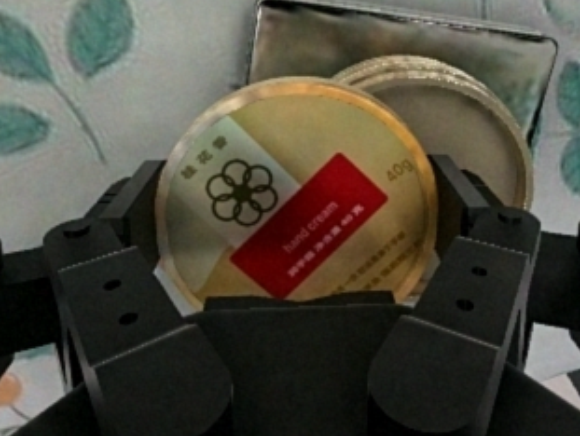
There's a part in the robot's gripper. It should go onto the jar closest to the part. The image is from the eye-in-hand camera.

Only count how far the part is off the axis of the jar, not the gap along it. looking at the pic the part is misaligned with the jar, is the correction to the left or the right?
to the right
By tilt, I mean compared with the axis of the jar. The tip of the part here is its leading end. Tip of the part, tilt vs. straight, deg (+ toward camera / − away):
-4°
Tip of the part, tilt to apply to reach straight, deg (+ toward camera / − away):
4°
